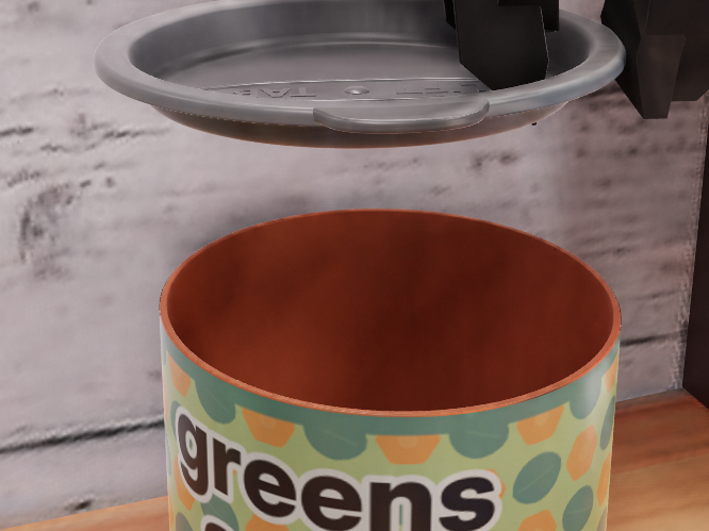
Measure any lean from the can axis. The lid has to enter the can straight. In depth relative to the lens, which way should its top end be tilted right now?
Toward the lens

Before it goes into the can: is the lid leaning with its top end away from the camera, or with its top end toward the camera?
away

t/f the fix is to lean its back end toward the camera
true

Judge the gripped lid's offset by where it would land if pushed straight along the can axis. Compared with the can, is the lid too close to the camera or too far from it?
Too close

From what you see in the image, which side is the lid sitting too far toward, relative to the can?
The left
